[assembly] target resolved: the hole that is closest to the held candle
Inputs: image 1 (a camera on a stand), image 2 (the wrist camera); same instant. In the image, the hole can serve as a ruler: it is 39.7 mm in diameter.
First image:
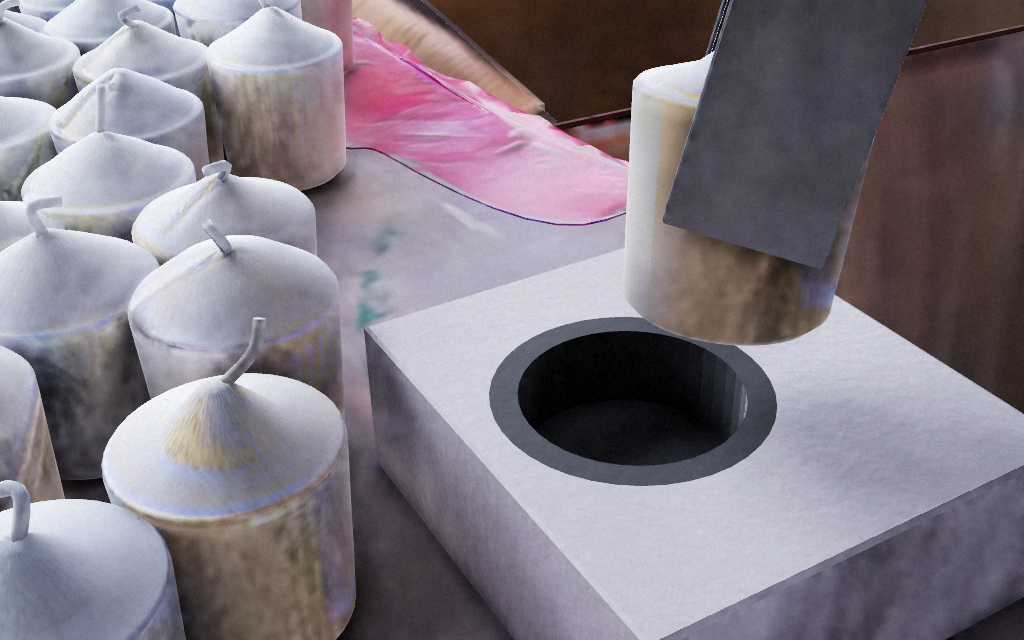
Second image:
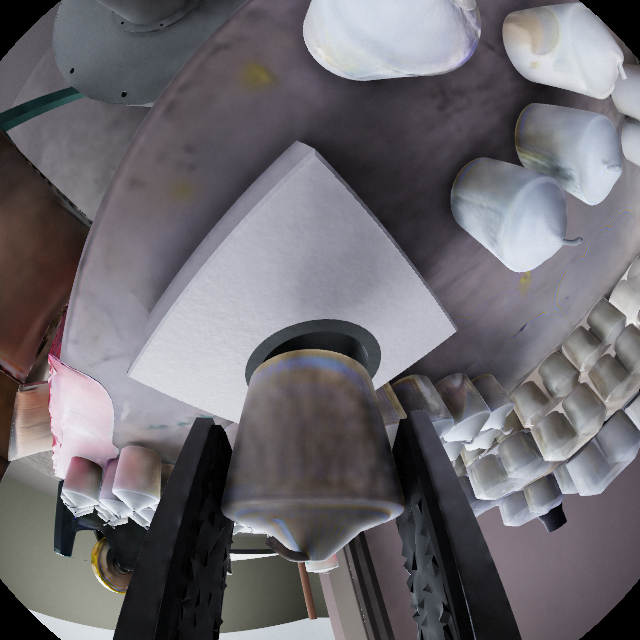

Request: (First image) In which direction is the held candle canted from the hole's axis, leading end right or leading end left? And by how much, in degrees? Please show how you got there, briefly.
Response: Leading end at (723, 308)
10 mm back along its center line: (730, 252)
If it were straight, that would be at (728, 256)
The difference has a component of 2.2 px right
At about 6.2 px/mm, that's 2.2 / 6.2 = 0.4 mm
Its back end leans asin(0.4 / 10) = 2° that way, so its leading end points left
Answer: Left, 2°
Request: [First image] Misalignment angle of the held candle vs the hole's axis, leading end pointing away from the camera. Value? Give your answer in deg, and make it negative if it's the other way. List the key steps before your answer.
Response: If it were straight, the held candle would be seen about 59° from end-on
It's seen about 68° from end-on
Its back end leans 68 - 59 = 9° farther from the camera, so its leading end points closer to the camera
Answer: -9
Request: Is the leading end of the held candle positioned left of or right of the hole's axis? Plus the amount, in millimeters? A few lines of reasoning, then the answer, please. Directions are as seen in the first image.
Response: Leading end at (723, 308), hole at (631, 392)
Gap along the axis ≈ 16.5 mm
Pushed straight in, it lands at (716, 388)
Its miss has a component of 84.0 px right
Scale that way ≈ 5.78 px/mm
Offset = 84.0 / 5.78 = 14.5 mm
Answer: Right, 14.5 mm
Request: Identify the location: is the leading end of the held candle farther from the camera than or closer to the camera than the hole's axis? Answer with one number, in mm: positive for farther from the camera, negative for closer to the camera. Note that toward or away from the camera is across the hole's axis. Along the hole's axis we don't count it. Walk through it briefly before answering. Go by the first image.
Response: The first image: leading end at (723, 308), hole at (631, 392)
The second image: leading end at (311, 387), hole at (315, 373)
Let g be the gap along the axis, d the offset away from the first image's camera, and s the offset to the right in the first image
s ≈ 14.5 mm
In the first image it looks 14.9 mm out along the axis: 0.81 g + 0.58 d - 0.02 s = 14.9
In the second image it looks -2.1 mm across the axis (right is positive): -1.0 d + 0.08 s = -2.1
Solving: g = 16.4 mm, d = 3.3 mm
Answer: 3.3
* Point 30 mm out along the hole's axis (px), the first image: (638, 241)
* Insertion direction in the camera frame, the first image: [0.02, 0.84, 0.54]
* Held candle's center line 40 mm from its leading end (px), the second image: (313, 533)
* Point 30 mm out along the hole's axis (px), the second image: (334, 448)
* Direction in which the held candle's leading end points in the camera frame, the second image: [-0.03, -0.62, 0.78]
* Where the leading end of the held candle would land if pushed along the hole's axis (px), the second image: (302, 346)
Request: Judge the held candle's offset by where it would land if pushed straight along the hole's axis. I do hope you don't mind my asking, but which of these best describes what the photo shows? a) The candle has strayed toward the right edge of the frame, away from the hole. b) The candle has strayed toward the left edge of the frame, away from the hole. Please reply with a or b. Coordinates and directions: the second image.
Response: b
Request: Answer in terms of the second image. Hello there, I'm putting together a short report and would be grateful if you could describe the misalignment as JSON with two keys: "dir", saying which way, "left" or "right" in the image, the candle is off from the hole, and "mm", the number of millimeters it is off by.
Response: {"dir": "left", "mm": 2.3}
